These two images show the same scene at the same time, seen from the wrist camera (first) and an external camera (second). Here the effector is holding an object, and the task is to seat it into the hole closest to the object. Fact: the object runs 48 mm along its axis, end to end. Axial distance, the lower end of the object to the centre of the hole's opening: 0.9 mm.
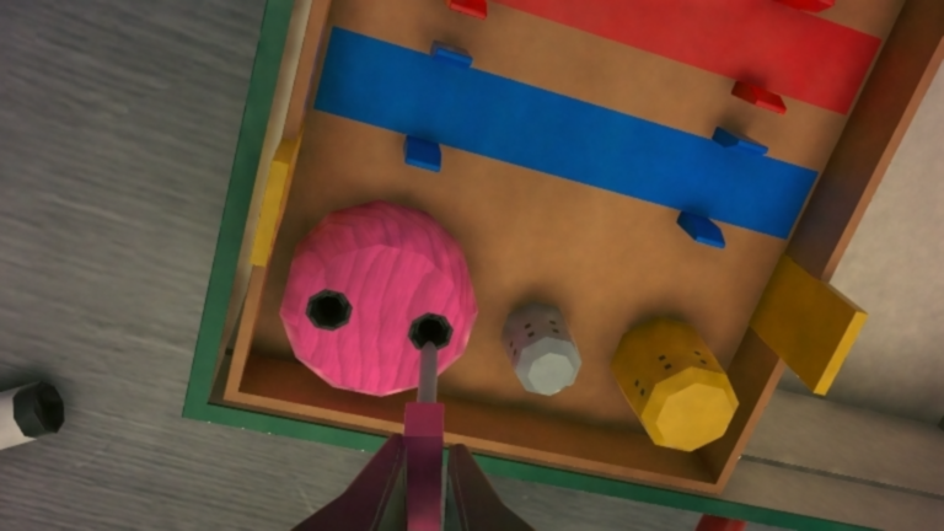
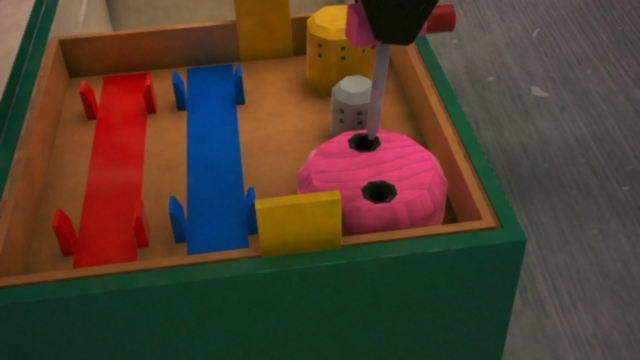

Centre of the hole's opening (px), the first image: [430, 332]
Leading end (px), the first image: [429, 343]
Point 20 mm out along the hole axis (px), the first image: [436, 377]
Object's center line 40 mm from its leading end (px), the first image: [423, 456]
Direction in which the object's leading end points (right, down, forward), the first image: [-0.02, -0.44, 0.90]
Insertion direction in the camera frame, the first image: [-0.11, -0.39, 0.91]
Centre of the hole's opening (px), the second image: [364, 142]
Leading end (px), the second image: [371, 138]
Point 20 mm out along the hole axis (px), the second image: [364, 89]
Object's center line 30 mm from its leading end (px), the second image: [382, 59]
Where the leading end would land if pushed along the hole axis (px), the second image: [371, 140]
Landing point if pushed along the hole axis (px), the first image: [429, 341]

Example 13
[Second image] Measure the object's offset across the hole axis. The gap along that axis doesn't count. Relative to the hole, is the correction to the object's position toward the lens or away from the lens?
Toward the lens

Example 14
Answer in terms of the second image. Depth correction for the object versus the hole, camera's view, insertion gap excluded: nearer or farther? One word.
nearer

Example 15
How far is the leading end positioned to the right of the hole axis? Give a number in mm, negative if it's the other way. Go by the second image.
2.2

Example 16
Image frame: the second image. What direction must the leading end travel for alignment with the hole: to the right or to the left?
Left

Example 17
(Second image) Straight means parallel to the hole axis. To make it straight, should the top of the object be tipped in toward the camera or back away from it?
It should be tipped 3 degrees back away from the camera.

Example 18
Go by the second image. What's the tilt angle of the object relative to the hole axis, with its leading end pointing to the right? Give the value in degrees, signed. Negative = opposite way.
-5

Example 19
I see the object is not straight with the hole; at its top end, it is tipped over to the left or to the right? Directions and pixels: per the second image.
It is tipped to the right.
